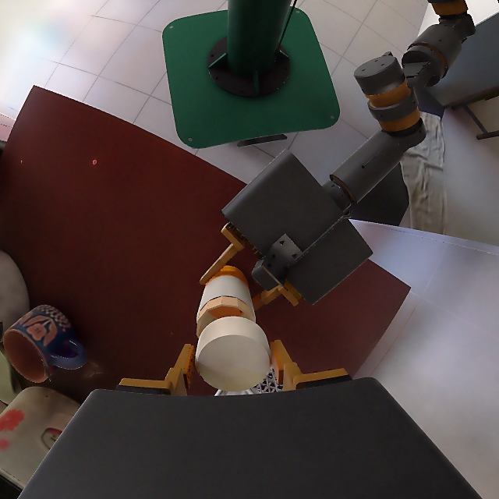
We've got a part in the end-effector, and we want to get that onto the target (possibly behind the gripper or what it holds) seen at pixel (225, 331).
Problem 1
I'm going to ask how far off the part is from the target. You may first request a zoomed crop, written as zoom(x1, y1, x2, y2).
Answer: zoom(170, 250, 320, 400)
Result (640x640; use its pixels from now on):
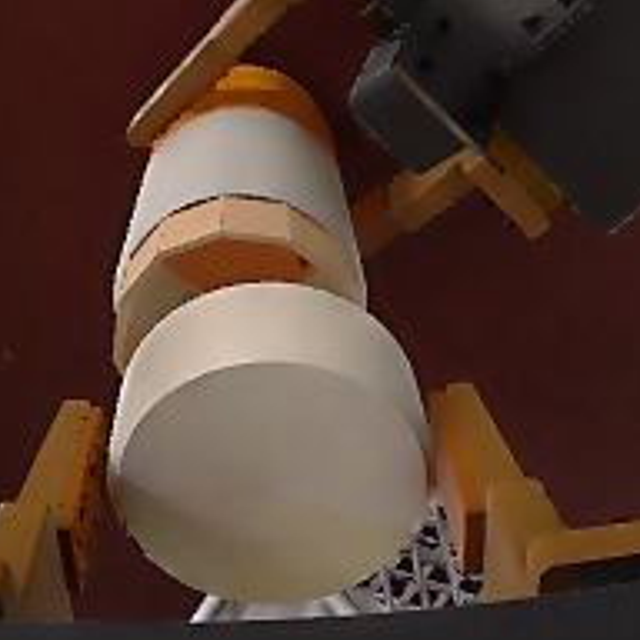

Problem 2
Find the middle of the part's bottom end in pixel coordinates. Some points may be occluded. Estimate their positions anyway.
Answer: (269, 415)

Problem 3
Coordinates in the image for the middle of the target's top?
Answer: (239, 347)

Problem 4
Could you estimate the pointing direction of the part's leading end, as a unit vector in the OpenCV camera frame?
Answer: [-0.07, -0.18, 0.98]

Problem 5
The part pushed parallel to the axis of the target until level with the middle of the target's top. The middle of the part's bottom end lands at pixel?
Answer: (267, 362)

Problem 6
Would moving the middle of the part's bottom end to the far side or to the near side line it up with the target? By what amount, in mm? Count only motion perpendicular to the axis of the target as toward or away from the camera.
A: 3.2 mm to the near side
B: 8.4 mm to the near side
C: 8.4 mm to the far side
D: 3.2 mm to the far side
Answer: A

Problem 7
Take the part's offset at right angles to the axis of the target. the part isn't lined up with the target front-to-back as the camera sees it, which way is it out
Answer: back, away from the camera
